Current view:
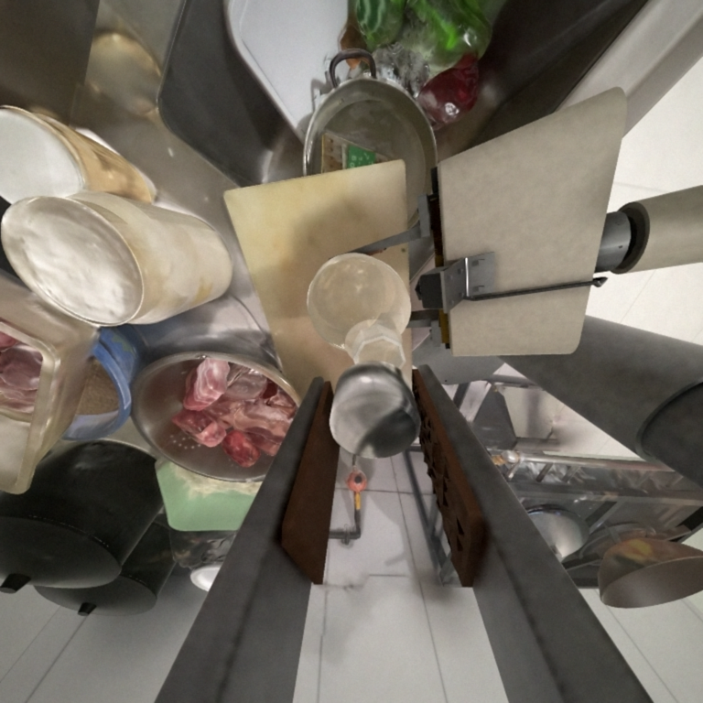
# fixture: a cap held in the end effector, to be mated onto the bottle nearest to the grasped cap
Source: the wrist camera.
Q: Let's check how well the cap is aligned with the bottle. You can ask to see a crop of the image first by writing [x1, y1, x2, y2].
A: [270, 280, 450, 460]
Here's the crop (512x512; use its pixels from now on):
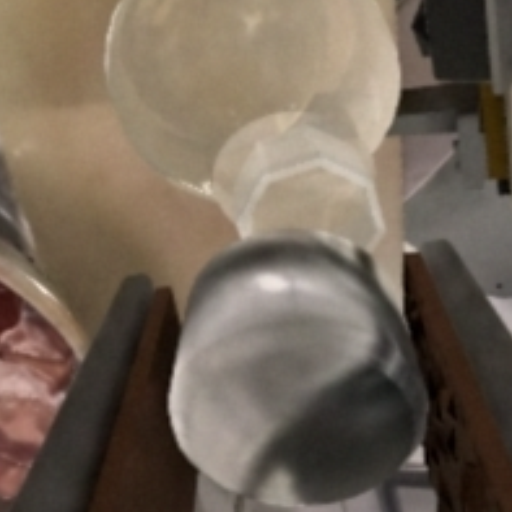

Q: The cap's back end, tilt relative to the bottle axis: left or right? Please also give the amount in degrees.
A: left, 6 degrees

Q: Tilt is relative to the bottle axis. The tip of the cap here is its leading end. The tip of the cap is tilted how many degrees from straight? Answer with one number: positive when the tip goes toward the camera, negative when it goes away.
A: +3°

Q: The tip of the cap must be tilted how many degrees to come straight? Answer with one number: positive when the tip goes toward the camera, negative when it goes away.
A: -3°

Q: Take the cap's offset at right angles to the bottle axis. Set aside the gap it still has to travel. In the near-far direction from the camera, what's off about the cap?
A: It's too far from the camera.
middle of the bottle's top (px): (312, 228)
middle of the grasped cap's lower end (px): (291, 318)
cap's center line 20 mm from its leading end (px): (297, 434)
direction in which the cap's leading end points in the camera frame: [0.05, -0.49, 0.87]
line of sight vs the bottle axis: 29 degrees
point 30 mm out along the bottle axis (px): (349, 343)
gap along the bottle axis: 18 mm
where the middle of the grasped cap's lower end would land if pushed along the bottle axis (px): (279, 255)
